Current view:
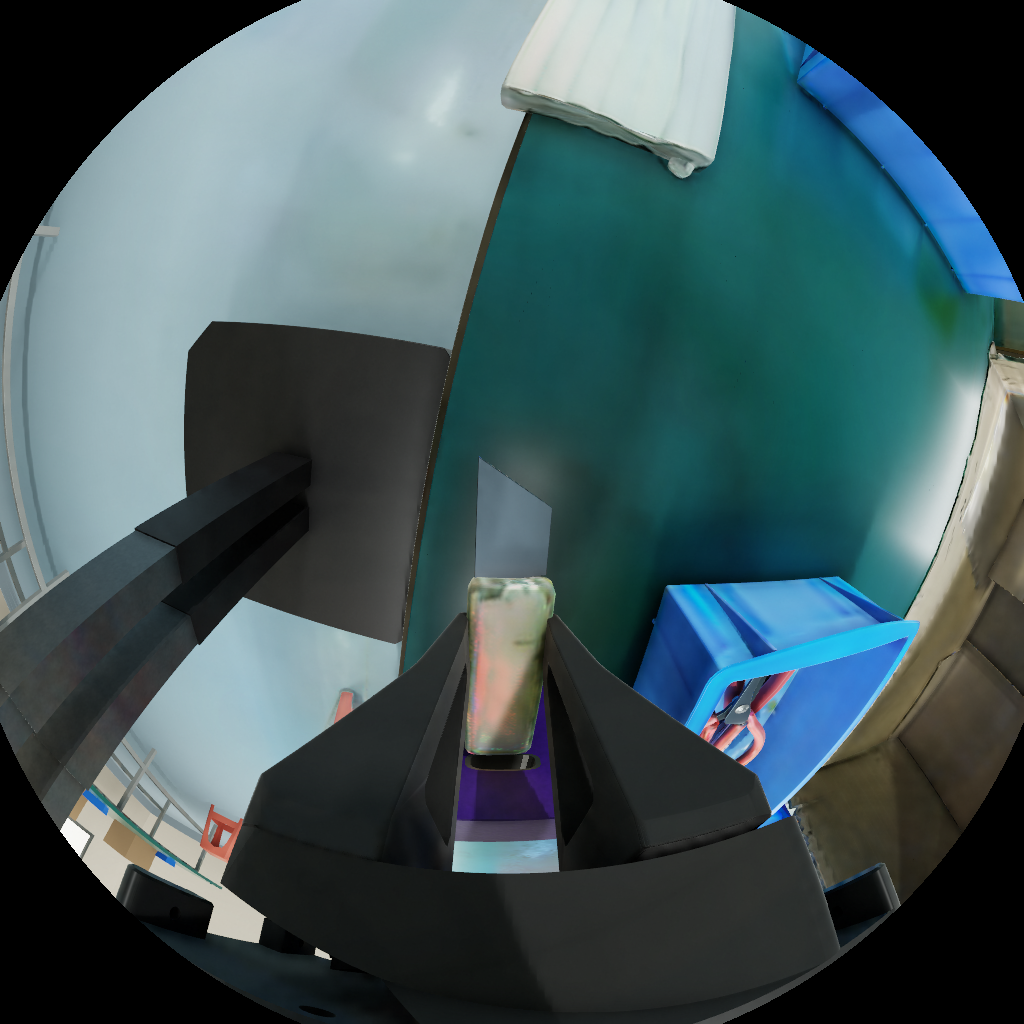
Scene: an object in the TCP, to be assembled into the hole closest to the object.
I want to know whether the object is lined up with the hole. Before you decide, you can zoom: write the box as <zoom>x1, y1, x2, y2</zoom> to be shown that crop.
<zoom>350, 550, 620, 820</zoom>
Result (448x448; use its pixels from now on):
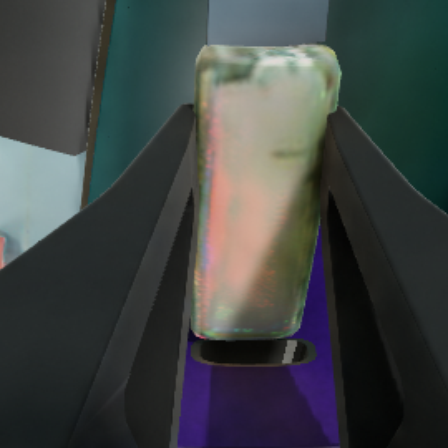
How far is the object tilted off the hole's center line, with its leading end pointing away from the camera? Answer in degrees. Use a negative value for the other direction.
-1
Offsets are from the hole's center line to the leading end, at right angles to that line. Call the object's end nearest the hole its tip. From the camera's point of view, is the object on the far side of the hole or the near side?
The far side
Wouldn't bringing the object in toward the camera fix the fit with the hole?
Yes
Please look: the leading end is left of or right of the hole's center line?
left
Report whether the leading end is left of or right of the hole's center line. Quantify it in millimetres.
2.9 mm left
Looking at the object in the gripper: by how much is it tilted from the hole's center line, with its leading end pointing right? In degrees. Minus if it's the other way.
2
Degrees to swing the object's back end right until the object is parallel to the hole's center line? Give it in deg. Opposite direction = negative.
2
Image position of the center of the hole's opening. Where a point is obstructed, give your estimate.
(254, 351)
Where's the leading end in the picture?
(244, 332)
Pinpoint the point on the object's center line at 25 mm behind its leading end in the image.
(250, 266)
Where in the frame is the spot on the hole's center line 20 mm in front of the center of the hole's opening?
(262, 306)
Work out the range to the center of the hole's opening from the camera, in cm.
15.8 cm
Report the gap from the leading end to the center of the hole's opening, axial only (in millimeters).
6.1
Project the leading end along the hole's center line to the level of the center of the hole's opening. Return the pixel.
(242, 345)
